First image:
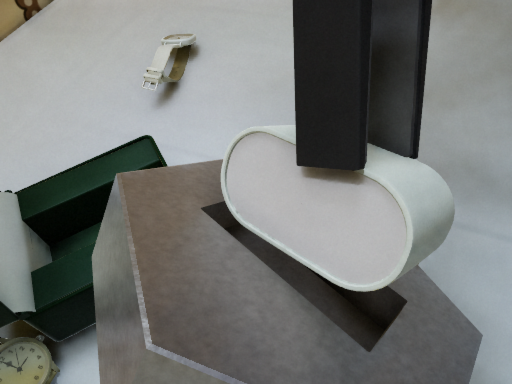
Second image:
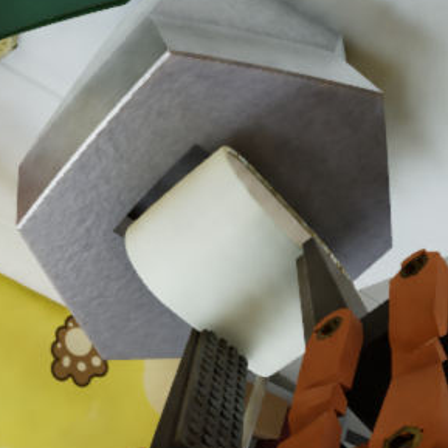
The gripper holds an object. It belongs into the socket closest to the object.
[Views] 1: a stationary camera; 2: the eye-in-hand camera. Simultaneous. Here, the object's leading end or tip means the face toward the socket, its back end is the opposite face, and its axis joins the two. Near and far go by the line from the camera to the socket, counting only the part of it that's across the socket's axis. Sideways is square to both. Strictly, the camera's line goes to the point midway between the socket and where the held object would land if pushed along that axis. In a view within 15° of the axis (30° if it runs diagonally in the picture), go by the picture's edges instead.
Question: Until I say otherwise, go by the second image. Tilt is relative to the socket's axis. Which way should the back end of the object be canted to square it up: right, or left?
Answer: It should be canted right.

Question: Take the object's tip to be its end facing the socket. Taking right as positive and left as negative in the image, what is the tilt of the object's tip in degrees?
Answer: 5°

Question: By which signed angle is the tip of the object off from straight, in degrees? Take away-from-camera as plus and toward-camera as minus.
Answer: +10°

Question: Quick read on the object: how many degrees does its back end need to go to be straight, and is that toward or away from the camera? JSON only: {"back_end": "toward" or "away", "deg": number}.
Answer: {"back_end": "away", "deg": 10}

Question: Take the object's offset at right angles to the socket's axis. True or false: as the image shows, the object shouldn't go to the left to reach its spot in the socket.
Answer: False

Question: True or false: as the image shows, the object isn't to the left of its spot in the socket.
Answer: True

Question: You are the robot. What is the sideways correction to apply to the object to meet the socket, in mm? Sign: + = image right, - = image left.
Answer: -4.3 mm

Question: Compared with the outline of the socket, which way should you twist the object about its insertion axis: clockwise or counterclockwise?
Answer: Twist it counterclockwise.

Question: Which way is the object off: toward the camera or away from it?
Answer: Toward the camera, 1.9 mm.

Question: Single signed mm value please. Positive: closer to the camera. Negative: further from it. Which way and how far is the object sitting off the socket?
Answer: 1.9
